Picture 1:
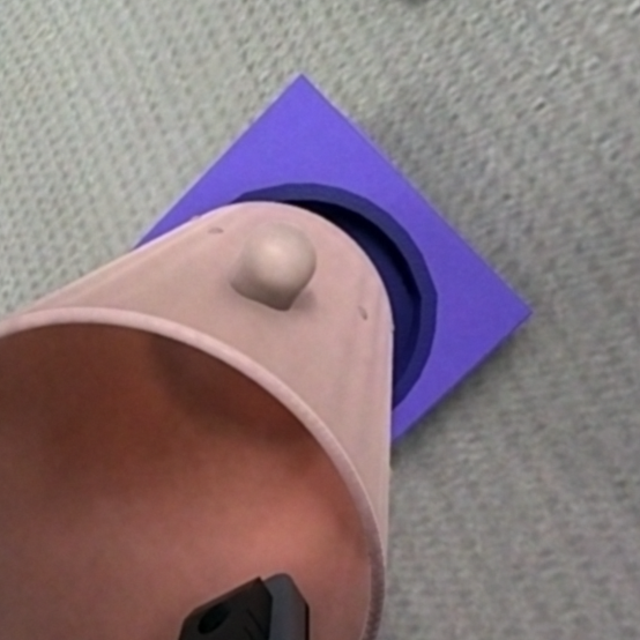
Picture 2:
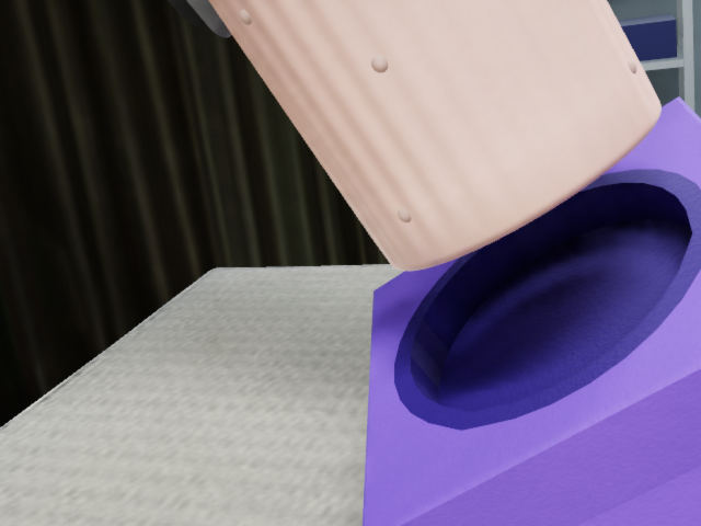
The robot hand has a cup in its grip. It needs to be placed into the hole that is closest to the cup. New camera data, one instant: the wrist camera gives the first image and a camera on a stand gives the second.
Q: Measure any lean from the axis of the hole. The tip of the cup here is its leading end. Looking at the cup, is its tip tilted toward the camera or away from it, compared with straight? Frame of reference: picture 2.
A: toward

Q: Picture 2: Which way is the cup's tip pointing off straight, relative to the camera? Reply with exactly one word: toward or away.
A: toward

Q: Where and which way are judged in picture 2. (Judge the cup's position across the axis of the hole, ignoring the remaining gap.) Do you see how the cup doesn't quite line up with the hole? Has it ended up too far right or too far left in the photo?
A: It's ended up too far right.

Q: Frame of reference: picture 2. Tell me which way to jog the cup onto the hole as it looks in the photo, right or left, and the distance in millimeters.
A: Left, 11 millimeters

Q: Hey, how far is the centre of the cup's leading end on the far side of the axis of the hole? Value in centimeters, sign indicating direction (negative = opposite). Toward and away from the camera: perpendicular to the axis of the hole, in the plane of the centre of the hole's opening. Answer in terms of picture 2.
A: 0.4

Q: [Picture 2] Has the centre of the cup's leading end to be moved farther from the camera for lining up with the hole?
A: No
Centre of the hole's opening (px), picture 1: [302, 317]
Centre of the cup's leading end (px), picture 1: [266, 324]
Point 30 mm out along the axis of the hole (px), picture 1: [304, 342]
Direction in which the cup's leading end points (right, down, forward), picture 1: [0.18, -0.27, 0.95]
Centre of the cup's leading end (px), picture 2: [522, 188]
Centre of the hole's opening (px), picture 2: [538, 288]
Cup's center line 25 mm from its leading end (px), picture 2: [469, 102]
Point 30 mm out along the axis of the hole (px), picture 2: [472, 201]
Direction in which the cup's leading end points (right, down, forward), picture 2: [0.54, 0.82, 0.16]
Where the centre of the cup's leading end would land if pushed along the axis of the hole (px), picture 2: [571, 257]
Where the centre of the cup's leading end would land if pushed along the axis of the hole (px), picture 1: [269, 306]
